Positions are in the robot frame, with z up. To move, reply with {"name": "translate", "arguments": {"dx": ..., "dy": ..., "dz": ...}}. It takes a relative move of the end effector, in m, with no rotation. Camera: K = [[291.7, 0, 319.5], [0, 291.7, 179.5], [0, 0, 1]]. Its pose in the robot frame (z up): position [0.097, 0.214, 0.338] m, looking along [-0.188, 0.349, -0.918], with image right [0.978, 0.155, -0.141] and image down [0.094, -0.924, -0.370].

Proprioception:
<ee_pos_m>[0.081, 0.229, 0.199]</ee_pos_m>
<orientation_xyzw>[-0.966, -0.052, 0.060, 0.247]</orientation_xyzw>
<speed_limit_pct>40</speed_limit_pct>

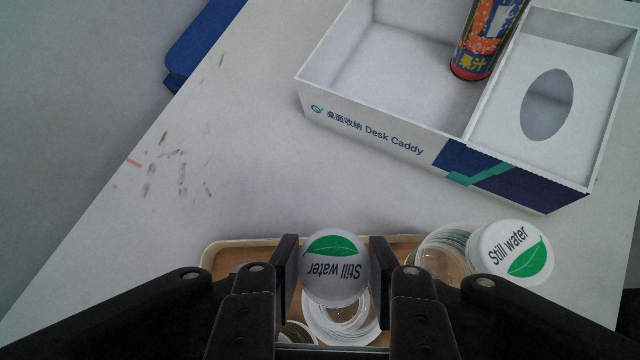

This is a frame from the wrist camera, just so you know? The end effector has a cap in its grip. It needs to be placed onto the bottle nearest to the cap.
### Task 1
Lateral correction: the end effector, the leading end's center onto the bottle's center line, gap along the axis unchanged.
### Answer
{"name": "translate", "arguments": {"dx": 0.002, "dy": -0.012, "dz": 0.000}}
